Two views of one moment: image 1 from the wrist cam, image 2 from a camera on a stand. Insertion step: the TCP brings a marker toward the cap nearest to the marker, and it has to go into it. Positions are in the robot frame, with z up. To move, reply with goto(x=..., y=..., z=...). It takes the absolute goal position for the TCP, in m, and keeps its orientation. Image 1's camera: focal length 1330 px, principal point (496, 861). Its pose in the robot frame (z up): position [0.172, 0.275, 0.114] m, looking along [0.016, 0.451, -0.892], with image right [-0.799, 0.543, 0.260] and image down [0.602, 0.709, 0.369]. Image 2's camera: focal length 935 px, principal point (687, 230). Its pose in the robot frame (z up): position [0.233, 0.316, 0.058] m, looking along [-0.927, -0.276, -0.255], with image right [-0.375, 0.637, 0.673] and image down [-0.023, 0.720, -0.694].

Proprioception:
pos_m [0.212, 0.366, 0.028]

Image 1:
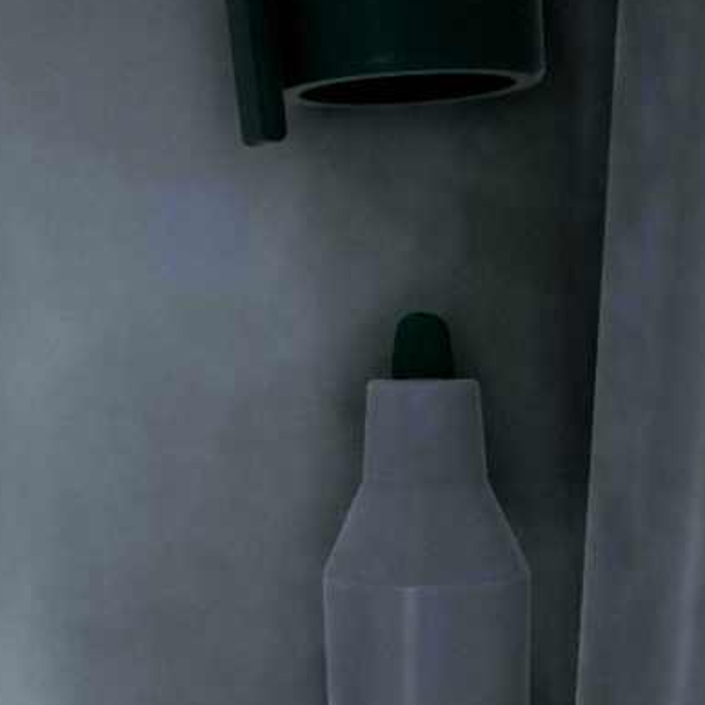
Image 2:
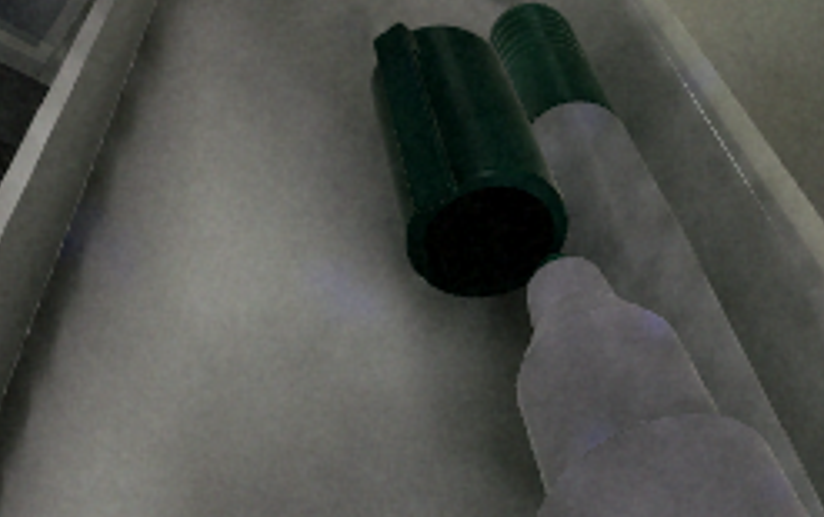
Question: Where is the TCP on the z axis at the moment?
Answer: 0.028
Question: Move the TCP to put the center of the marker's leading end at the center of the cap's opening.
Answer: goto(x=0.204, y=0.356, z=0.021)
